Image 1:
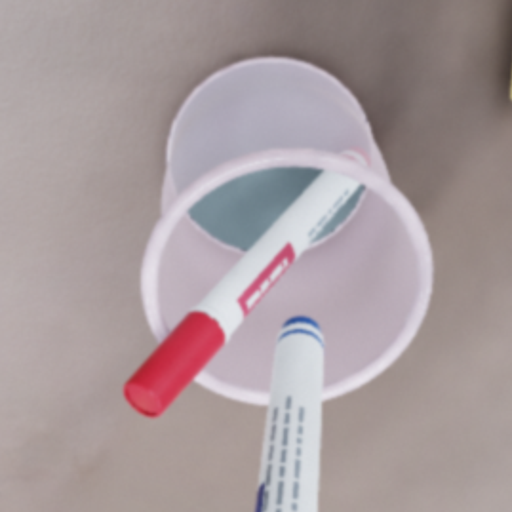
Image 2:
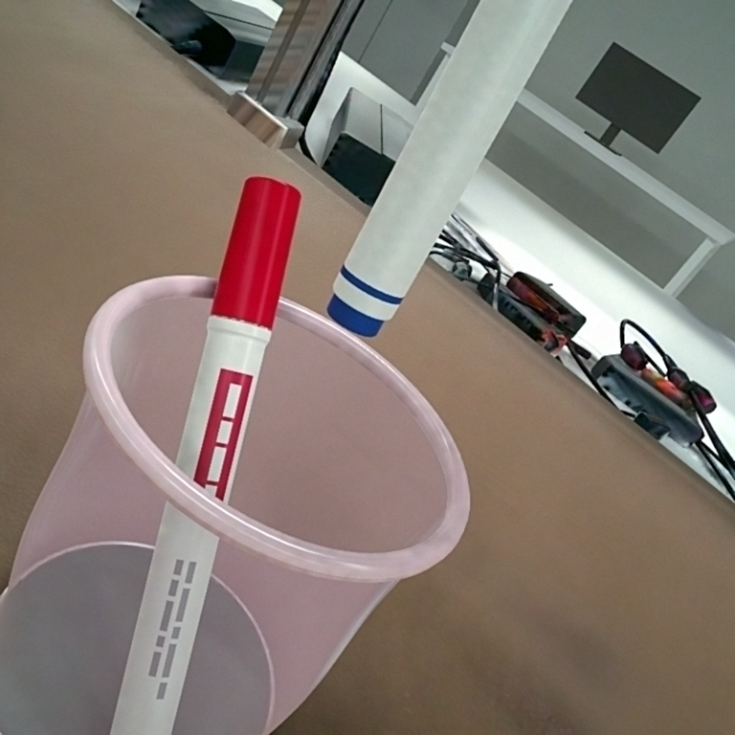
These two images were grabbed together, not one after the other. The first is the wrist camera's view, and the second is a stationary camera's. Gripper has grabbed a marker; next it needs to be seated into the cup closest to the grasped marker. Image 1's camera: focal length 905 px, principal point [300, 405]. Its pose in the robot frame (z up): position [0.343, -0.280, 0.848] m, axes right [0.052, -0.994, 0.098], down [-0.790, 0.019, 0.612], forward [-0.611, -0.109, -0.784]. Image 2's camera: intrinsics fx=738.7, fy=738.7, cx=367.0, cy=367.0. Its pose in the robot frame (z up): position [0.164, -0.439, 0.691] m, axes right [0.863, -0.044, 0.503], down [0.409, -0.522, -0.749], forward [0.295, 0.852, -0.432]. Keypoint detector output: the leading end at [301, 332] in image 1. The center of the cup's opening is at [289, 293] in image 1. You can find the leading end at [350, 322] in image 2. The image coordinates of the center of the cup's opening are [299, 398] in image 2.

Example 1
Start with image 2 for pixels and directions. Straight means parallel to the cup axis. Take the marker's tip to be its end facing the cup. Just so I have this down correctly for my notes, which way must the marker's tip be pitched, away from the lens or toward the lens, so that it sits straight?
Away
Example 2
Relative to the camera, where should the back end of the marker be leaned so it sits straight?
Toward the camera
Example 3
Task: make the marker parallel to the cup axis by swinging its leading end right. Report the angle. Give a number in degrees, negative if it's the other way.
-4
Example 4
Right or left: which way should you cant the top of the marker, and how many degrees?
Right, 4 degrees
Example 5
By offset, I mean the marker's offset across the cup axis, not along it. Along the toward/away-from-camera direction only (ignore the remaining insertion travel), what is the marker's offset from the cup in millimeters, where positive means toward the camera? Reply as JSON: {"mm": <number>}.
{"mm": 1}
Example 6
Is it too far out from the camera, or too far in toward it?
Too far in toward the camera, 1 mm.
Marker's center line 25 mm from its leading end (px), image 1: [296, 385]
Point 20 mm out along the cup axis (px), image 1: [295, 329]
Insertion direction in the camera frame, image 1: [-0.10, -0.61, 0.78]
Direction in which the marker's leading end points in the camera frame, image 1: [0.05, -0.63, 0.77]
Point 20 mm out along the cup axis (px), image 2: [345, 326]
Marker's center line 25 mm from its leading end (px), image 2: [411, 211]
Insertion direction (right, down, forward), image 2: [-0.50, 0.75, 0.43]
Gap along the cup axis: 0.022 m
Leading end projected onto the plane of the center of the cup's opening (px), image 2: [300, 402]
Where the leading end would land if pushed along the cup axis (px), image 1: [294, 292]
